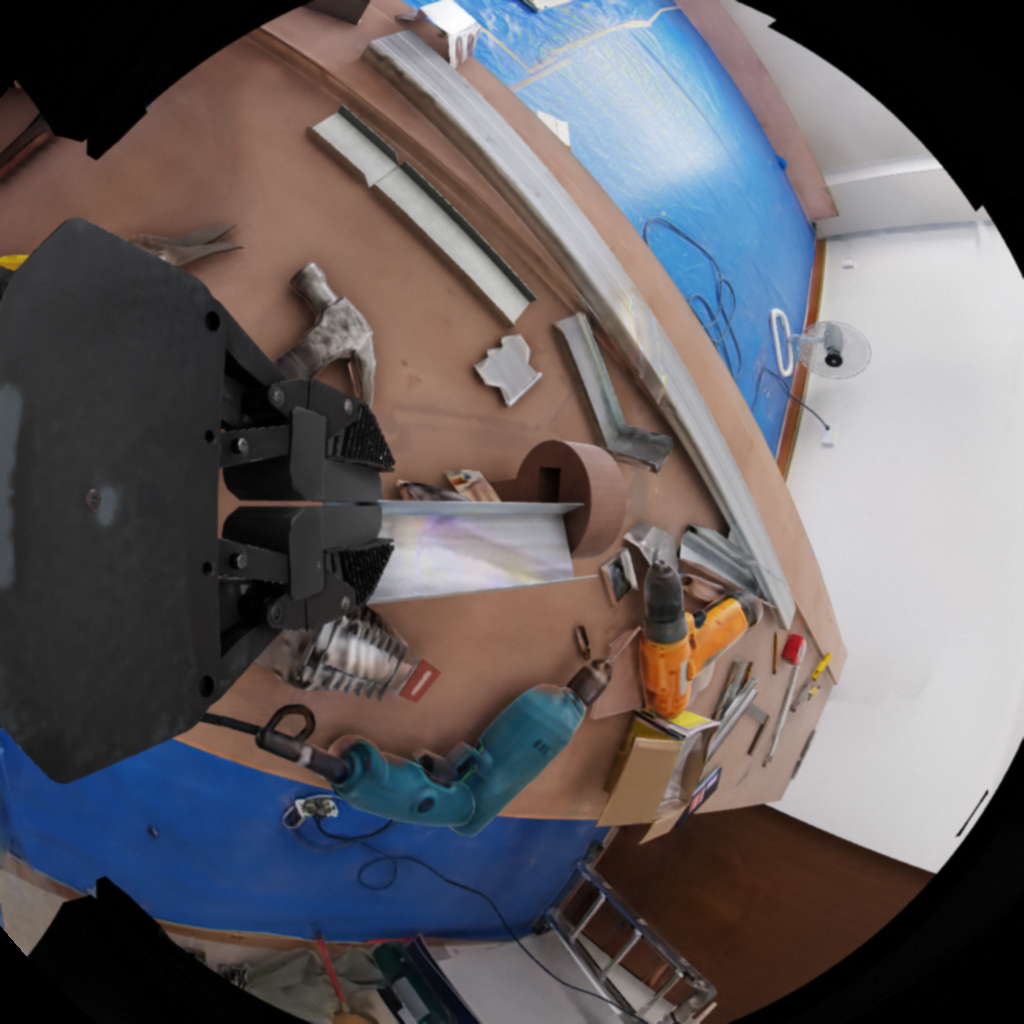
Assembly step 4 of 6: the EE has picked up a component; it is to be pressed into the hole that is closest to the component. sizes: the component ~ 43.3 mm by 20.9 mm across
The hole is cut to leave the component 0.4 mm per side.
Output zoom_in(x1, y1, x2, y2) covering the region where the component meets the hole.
zoom_in(290, 350, 630, 690)
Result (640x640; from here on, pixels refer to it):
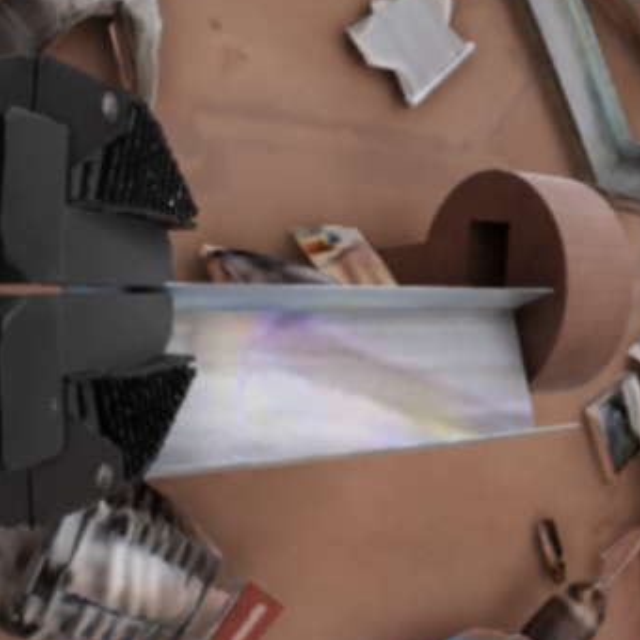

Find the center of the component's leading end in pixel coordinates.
(544, 364)

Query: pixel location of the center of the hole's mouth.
(484, 283)

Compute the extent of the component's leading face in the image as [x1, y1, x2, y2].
[510, 289, 580, 436]

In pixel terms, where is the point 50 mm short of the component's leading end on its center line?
(415, 371)

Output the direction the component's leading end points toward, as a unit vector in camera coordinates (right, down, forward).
[0.81, 0.00, 0.58]

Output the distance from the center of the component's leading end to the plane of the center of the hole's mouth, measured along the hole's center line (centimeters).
0.18 cm

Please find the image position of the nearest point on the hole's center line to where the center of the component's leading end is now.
(480, 283)

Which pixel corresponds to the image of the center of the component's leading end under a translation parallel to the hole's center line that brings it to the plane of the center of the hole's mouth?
(548, 363)

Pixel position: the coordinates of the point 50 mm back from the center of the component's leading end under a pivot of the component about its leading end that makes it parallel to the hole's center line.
(415, 372)

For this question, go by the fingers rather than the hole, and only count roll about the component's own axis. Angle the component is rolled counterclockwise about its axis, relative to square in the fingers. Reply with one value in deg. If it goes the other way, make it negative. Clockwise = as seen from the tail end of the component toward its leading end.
17

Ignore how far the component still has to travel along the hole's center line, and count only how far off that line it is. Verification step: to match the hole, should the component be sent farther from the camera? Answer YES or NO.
YES

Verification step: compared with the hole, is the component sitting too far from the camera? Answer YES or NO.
NO

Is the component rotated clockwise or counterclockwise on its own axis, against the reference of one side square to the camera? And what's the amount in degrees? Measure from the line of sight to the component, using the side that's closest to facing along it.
Counterclockwise, 11°

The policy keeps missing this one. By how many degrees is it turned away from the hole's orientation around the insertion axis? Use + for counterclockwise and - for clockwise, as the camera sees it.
23°

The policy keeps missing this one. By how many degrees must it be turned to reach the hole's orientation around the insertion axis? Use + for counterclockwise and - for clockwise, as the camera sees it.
-23°

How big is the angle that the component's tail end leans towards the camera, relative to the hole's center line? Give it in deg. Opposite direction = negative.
0
